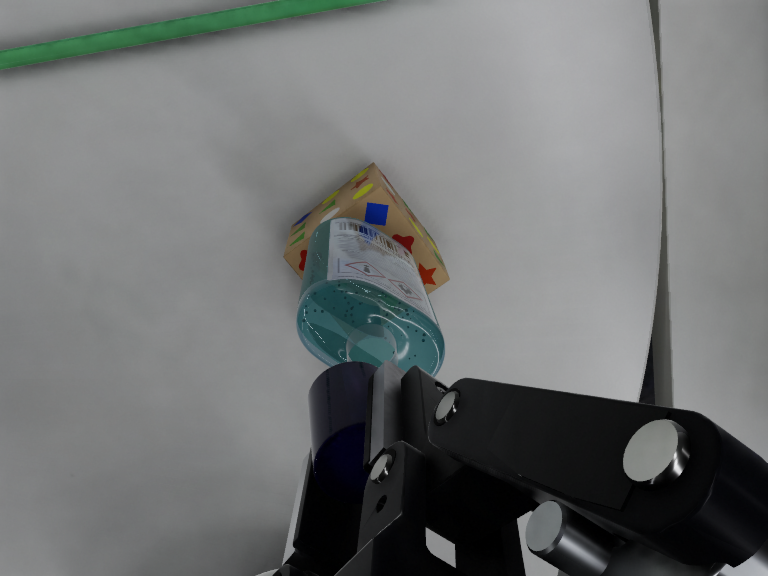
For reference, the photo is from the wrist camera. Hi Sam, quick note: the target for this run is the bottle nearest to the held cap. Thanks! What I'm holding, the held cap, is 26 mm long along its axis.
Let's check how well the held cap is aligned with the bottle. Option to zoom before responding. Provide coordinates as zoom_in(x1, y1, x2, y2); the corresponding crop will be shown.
zoom_in(240, 270, 500, 530)
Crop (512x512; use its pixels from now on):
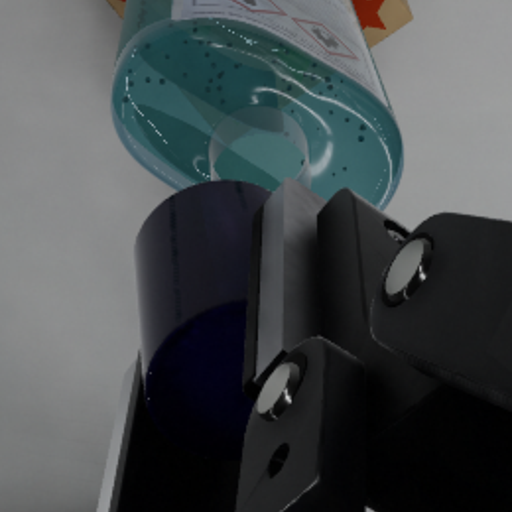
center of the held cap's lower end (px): (218, 251)
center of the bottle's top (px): (256, 152)
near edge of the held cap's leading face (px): (213, 178)
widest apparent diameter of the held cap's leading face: 171 px
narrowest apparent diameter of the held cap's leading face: 140 px
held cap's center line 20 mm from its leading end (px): (239, 349)
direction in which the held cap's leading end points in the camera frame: [-0.16, -0.42, 0.89]
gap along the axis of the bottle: 32.3 mm
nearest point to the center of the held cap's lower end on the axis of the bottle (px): (268, 259)
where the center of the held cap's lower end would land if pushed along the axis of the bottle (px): (214, 145)
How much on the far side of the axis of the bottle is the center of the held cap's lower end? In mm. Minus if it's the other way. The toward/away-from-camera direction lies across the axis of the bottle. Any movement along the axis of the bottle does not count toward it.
-1.7
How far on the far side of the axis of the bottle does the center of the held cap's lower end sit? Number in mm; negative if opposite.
-1.7
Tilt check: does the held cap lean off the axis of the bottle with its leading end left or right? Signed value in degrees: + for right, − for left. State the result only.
-5.4
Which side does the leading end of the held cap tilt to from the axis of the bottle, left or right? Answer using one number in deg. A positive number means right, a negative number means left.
-5.4
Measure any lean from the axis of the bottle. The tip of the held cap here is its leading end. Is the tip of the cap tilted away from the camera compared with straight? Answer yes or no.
no
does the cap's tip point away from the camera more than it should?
no
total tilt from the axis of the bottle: 7.6 degrees
